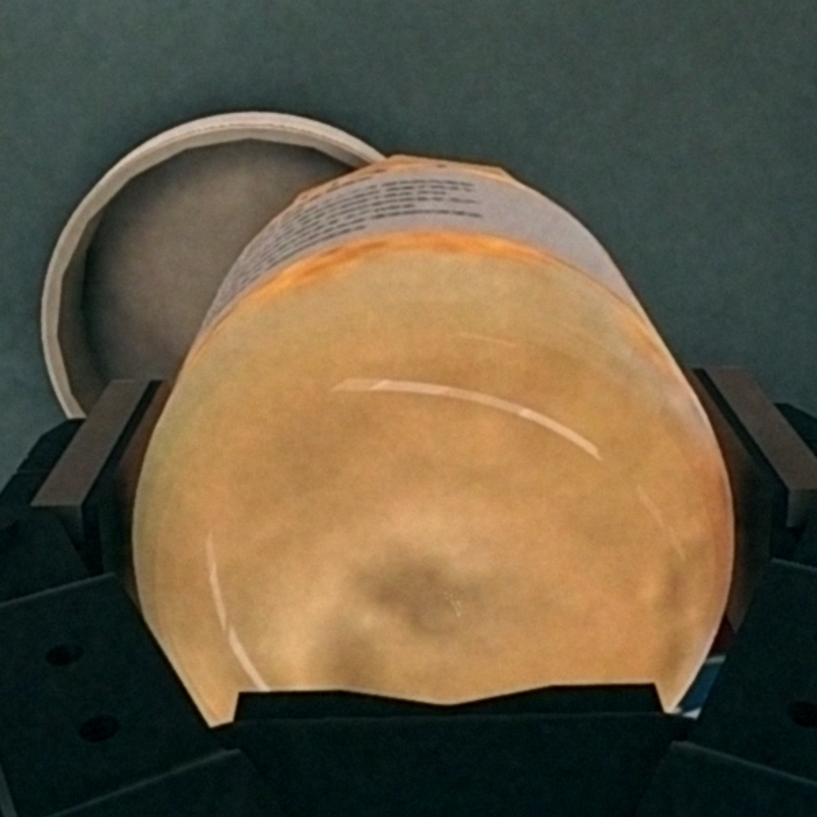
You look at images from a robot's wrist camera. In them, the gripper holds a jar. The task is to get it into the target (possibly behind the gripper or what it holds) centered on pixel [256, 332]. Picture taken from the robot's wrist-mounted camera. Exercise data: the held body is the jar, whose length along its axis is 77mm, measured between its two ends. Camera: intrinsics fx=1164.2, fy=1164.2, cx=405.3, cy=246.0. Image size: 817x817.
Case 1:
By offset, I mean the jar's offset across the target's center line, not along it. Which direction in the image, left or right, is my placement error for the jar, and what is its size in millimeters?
Right, 27.1 mm
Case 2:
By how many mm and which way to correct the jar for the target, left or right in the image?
27.1 mm left
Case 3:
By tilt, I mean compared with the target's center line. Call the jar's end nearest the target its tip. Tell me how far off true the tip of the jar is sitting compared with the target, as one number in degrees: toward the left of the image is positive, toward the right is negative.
-4°
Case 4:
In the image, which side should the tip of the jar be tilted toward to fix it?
Left
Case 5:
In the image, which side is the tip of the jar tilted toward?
Right
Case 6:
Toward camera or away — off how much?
2.2 mm away from the camera.
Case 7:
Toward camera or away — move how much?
2.2 mm toward the camera.
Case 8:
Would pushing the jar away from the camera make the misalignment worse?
Yes
